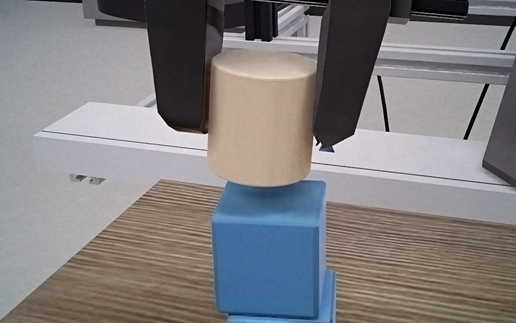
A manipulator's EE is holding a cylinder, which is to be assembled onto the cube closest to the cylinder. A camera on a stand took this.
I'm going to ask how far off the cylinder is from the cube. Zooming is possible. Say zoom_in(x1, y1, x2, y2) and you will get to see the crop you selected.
zoom_in(90, 0, 380, 290)
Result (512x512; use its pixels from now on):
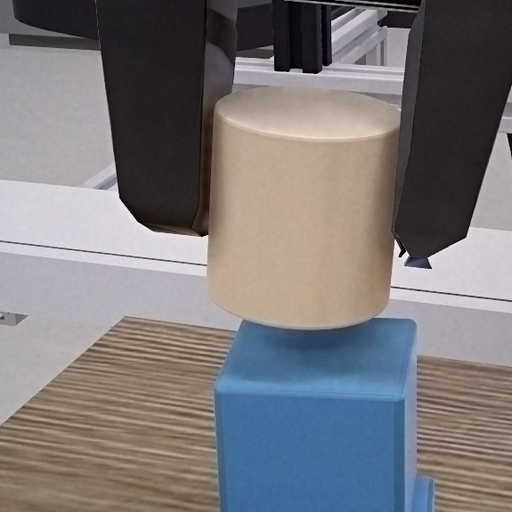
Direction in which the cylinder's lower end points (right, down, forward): [-0.06, 0.93, 0.37]
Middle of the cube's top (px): (318, 350)
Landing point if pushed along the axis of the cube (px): (299, 346)
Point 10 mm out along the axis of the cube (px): (317, 292)
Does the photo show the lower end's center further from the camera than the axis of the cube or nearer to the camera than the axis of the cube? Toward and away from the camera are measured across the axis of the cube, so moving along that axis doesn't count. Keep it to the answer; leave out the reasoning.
Further
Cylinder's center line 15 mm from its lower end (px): (303, 203)
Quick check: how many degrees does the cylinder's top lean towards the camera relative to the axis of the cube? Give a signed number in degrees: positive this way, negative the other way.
-0.8
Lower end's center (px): (297, 294)
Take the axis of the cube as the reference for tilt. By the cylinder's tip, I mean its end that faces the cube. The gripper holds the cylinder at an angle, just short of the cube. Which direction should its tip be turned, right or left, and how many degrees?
Right, 5.4 degrees
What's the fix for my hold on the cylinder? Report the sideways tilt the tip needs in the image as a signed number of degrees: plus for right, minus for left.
5.4°
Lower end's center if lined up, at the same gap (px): (317, 297)
